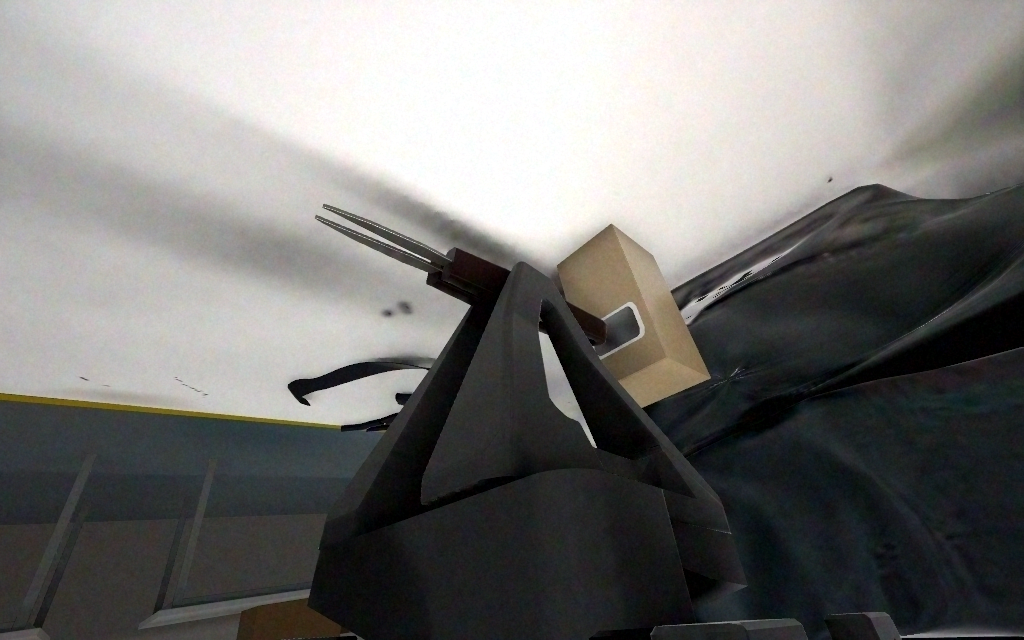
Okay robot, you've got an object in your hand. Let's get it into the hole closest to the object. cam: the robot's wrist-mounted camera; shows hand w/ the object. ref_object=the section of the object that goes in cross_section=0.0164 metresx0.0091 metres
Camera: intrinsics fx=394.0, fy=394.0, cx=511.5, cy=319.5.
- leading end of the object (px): (597, 337)
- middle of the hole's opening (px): (613, 331)
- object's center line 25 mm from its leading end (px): (555, 318)
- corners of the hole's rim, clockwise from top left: (588, 329), (630, 304), (642, 333), (597, 358)
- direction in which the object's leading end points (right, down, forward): [0.73, 0.30, 0.62]
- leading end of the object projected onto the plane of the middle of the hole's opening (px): (615, 345)

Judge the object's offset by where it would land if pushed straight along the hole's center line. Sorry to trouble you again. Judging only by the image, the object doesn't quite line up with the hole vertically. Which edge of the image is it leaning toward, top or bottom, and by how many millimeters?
Bottom, 4.9 mm

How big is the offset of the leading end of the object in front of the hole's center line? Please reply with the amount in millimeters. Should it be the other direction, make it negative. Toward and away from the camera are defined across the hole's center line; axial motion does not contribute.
+3.4

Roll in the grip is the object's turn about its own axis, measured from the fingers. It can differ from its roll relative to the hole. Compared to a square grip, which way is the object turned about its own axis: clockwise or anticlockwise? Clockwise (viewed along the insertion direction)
clockwise

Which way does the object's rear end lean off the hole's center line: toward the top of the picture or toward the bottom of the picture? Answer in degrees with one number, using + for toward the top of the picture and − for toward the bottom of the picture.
+1

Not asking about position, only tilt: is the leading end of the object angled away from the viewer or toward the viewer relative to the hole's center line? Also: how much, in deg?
toward, 1°

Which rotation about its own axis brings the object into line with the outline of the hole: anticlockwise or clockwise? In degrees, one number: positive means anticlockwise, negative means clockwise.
+24

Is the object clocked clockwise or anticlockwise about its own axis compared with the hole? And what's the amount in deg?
clockwise, 24°
